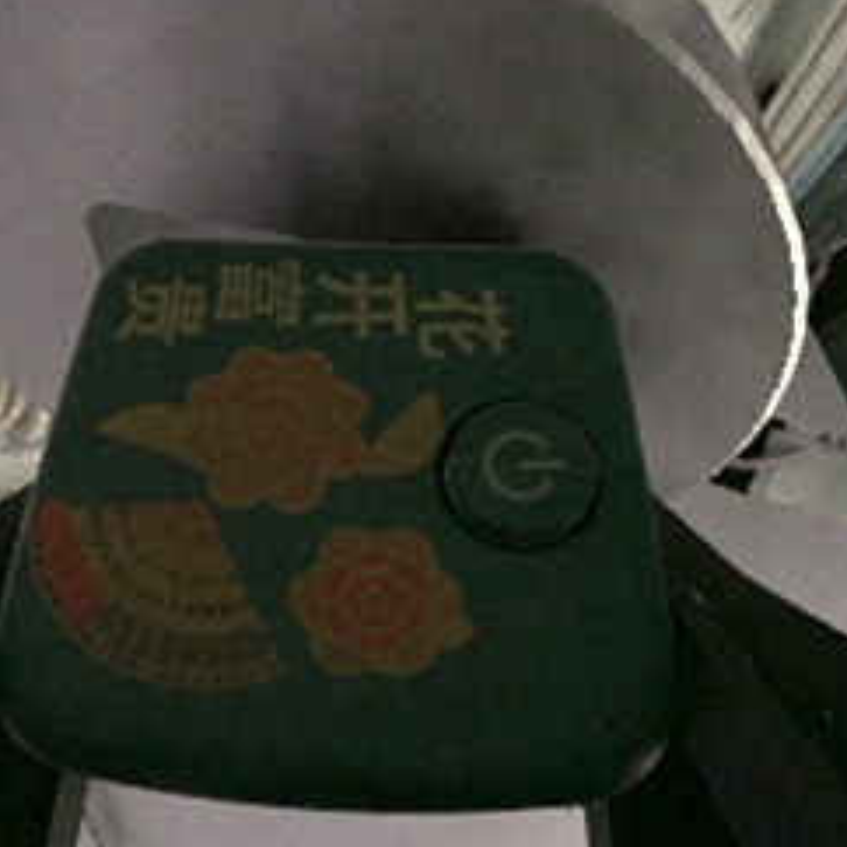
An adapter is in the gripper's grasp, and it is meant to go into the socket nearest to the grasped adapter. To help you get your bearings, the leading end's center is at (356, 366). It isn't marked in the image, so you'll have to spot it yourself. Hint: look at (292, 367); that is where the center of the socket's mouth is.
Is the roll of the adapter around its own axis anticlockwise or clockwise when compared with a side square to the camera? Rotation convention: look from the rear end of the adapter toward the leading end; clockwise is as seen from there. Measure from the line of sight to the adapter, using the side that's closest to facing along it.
anticlockwise

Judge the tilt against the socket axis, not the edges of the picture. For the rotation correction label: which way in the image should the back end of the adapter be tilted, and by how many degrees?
Left, 10.0°

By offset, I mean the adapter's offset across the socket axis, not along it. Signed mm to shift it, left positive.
9 mm

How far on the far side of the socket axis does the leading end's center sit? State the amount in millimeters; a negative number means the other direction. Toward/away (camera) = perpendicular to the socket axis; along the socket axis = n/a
-13

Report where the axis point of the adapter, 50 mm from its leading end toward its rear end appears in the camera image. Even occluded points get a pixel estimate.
(335, 739)

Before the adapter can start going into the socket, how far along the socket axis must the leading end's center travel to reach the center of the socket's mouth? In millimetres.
5 mm

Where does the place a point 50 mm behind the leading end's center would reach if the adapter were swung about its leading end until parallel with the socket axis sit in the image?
(254, 726)

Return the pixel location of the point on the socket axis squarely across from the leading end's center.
(284, 392)

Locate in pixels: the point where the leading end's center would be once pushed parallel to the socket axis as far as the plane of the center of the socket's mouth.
(363, 339)

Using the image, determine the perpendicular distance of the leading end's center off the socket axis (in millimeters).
15 mm
